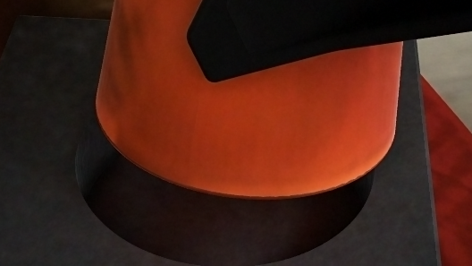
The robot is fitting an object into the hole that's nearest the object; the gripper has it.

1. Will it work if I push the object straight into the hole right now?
No. Swing the object's upper end 3.2 degrees left and 6.0 degrees closer to the camera, pivoting on its bottom. Shift the object 4.9 mm left and 4.6 mm closer to the camera. Then guide it straight in.
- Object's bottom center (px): [245, 108]
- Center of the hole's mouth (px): [224, 155]
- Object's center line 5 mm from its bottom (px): [247, 90]
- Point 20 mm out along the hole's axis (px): [225, 92]
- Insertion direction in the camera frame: [0.00, 0.78, 0.63]
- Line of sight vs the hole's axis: 48.3 degrees
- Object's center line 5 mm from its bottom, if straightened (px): [245, 92]
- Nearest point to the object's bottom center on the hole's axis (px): [225, 119]
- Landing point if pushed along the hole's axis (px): [244, 144]
